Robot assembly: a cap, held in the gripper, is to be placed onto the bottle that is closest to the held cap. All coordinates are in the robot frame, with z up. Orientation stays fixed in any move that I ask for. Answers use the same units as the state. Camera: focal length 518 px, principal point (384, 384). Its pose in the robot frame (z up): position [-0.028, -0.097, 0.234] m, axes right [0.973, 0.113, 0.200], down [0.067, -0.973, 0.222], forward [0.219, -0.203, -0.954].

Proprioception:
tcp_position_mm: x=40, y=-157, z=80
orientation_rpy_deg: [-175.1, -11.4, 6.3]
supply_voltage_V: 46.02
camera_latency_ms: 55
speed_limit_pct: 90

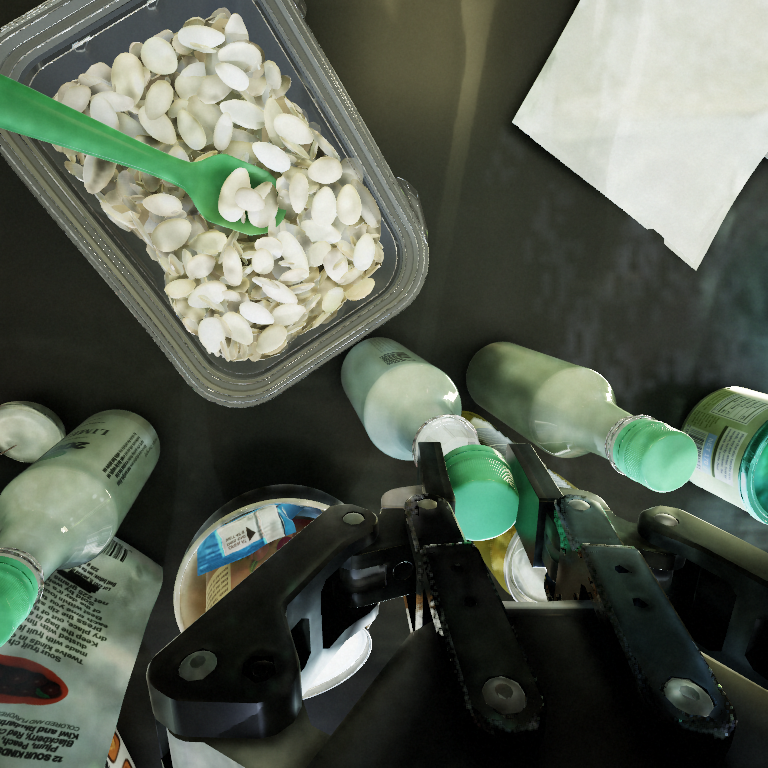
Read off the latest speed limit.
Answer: 90%
